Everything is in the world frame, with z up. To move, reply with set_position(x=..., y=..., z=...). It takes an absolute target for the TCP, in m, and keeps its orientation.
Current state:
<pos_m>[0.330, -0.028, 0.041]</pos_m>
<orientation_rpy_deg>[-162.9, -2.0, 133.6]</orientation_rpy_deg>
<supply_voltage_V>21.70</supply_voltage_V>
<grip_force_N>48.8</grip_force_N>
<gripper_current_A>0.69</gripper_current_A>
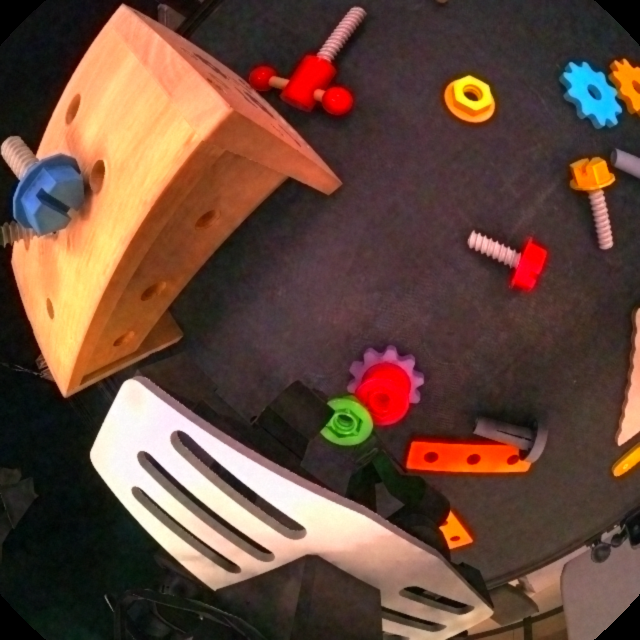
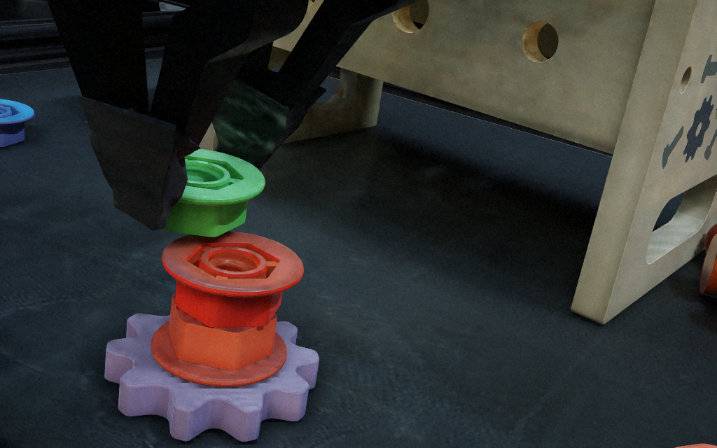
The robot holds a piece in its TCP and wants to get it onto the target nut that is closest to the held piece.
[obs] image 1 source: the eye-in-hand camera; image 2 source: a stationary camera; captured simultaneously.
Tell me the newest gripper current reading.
0.69 A
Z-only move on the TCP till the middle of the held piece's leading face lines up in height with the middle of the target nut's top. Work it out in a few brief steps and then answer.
Now at [0.330, -0.028, 0.041]
Move by [0.000, 0.000, -0.003]
x: 0.330 + 0.000 = 0.330
y: -0.028 + 0.000 = -0.028
z: 0.041 - 0.003 = 0.038
=> set_position(x=0.330, y=-0.028, z=0.038)
